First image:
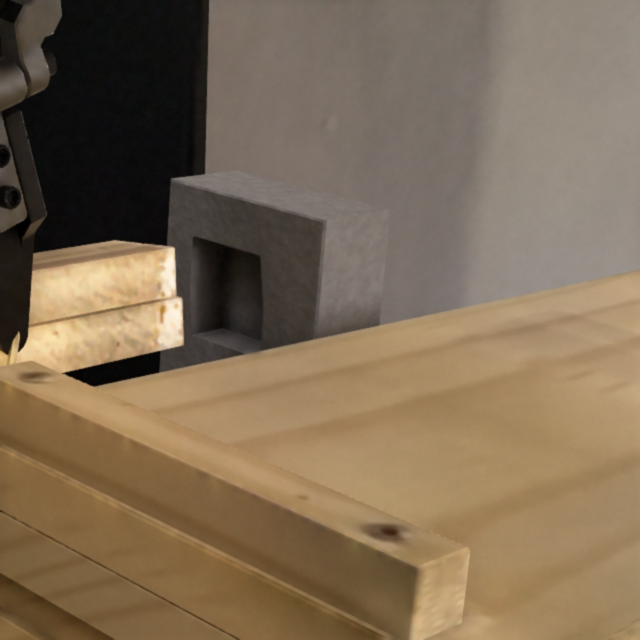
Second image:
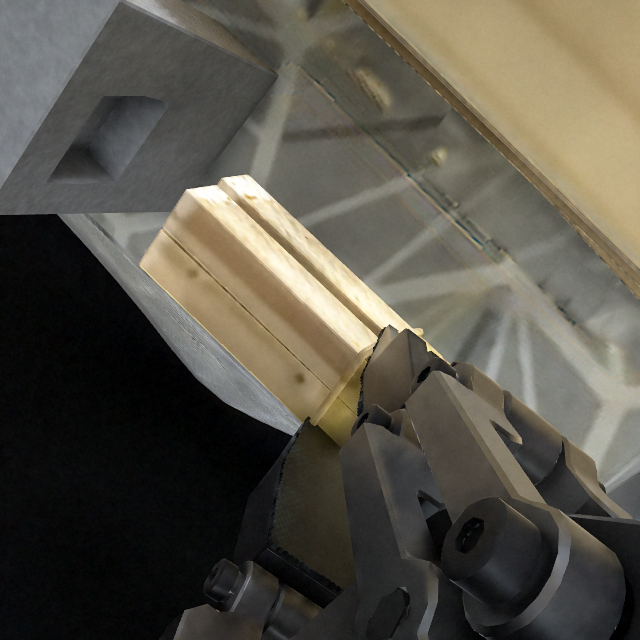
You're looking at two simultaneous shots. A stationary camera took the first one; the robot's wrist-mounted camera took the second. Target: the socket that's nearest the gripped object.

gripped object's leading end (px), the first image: (150, 291)
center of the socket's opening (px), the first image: (226, 296)
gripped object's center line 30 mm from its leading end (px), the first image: (63, 308)
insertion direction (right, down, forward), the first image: [0.66, -0.15, 0.74]
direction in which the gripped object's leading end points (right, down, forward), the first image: [0.65, -0.15, 0.74]
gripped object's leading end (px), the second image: (192, 216)
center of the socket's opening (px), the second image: (111, 140)
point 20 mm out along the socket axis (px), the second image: (165, 192)
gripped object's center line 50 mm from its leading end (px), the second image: (341, 357)
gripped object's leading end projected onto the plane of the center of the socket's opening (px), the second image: (101, 129)
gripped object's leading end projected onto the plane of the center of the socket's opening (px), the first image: (234, 275)

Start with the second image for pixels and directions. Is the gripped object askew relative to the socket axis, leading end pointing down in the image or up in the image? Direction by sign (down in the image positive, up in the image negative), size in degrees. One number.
0

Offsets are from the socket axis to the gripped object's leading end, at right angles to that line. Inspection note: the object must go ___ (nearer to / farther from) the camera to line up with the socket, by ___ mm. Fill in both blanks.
Farther from, 7.4 mm

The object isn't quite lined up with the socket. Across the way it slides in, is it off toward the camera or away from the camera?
toward

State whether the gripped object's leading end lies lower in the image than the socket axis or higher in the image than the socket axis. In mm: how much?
higher, 0.4 mm

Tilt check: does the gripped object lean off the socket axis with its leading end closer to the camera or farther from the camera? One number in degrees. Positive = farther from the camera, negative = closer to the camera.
0

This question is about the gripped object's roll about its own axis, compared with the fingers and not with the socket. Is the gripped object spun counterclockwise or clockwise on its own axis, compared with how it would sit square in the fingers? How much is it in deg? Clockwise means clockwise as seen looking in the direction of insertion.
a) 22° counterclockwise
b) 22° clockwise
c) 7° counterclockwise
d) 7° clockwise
c

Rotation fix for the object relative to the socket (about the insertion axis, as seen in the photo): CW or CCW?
CW

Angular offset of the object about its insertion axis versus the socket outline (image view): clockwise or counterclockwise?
counterclockwise
